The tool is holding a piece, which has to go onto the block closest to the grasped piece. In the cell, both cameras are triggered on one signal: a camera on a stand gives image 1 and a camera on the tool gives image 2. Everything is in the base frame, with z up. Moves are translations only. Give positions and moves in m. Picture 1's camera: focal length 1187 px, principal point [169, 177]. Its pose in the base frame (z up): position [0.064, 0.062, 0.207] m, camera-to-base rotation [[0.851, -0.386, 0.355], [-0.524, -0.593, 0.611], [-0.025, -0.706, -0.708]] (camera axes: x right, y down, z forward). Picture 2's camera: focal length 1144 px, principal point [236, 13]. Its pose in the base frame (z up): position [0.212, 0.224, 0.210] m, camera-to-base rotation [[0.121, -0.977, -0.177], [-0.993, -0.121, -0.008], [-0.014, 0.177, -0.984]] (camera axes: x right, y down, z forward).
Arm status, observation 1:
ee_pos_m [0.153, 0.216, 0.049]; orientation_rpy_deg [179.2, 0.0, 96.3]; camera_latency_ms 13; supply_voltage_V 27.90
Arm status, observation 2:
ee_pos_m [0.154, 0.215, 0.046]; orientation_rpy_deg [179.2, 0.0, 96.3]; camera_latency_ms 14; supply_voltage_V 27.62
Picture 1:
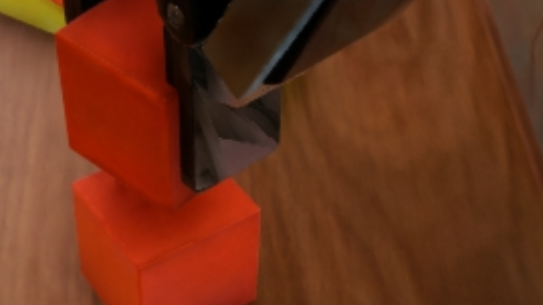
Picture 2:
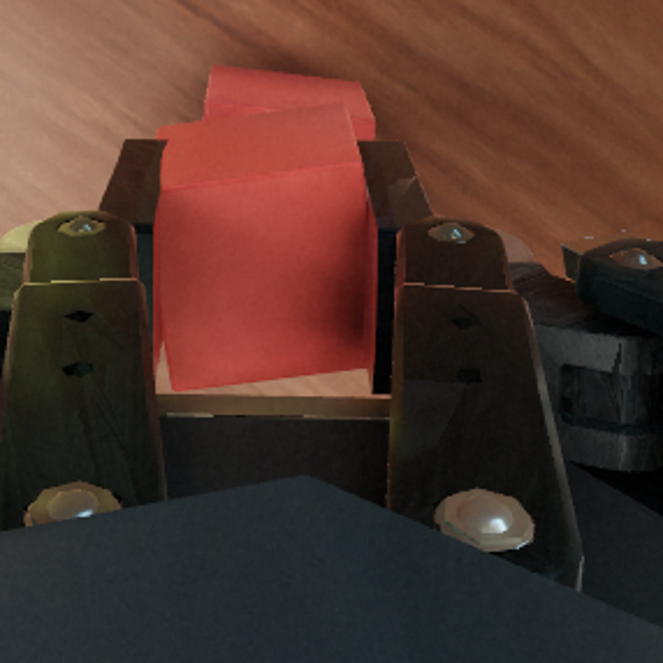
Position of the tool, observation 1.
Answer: [0.153, 0.216, 0.049]
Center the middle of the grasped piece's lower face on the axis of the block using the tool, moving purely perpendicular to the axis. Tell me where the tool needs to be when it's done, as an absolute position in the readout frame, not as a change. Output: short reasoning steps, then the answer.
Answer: Now at [0.154, 0.215, 0.046]
Move by [-0.003, -0.003, 0.000]
x: 0.154 - 0.003 = 0.151
y: 0.215 - 0.003 = 0.212
z: 0.046 + 0.000 = 0.046
=> [0.151, 0.212, 0.046]
